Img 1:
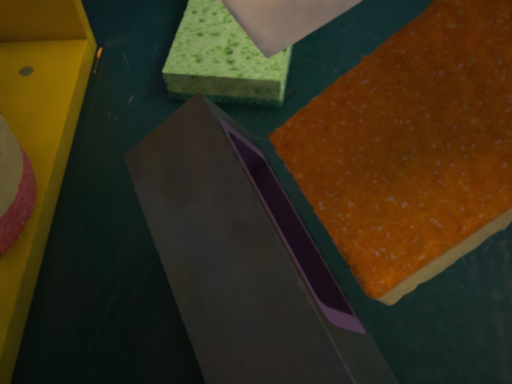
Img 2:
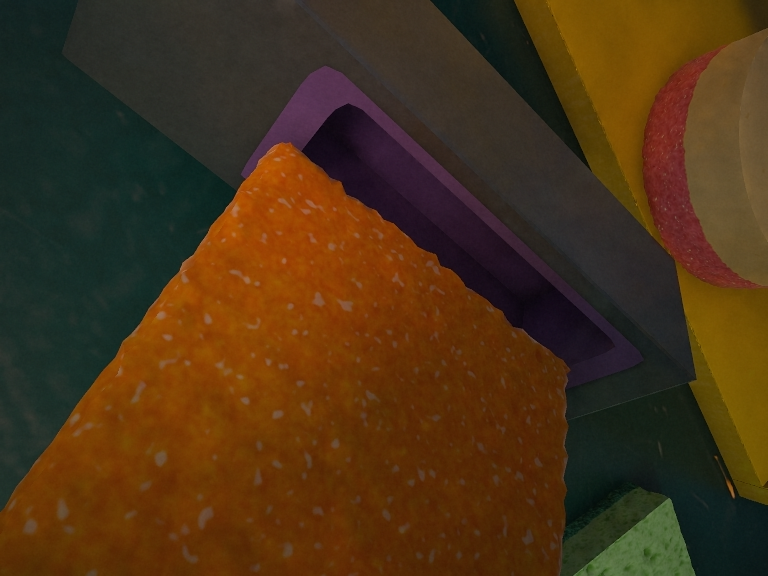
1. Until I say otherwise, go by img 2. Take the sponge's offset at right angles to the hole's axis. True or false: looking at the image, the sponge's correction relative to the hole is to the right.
True

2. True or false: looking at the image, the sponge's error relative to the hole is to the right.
False

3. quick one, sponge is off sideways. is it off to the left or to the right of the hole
to the left

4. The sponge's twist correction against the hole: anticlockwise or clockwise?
The twist correction is clockwise.

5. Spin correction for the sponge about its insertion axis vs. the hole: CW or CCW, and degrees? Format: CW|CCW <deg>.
CW 1.6

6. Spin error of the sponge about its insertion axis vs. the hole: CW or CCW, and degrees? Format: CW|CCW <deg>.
CCW 1.6

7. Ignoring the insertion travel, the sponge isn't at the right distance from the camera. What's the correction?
Move it farther from the camera.

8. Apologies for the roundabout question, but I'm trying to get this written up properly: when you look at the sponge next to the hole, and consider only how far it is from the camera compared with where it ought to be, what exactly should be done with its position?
Move it farther from the camera

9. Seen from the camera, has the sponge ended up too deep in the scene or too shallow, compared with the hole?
Too shallow
